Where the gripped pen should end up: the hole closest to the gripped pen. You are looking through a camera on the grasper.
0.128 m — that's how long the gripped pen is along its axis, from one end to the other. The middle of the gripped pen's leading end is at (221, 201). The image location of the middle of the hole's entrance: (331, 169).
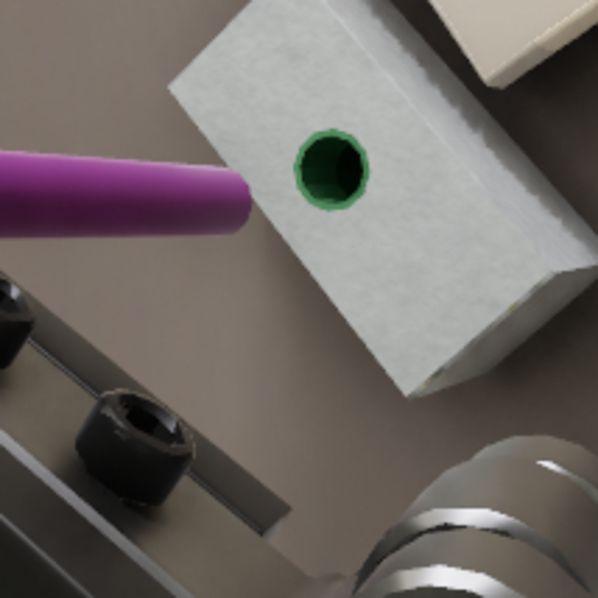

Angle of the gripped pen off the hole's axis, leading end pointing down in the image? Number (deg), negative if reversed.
1
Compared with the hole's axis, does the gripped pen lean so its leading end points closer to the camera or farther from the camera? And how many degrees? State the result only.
0 degrees
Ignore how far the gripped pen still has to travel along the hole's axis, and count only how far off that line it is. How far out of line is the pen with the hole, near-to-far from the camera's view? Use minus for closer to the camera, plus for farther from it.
+2 mm
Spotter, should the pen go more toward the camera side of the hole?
Yes
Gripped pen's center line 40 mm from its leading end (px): (43, 196)
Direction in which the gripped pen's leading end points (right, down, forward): [0.48, 0.13, 0.87]
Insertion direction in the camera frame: [0.49, 0.11, 0.87]
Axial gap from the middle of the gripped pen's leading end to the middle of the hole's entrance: 3.0 cm
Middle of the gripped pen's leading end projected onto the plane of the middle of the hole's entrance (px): (319, 200)
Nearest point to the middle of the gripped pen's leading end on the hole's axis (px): (235, 167)
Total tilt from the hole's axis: 1 degree
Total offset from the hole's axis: 0.5 cm
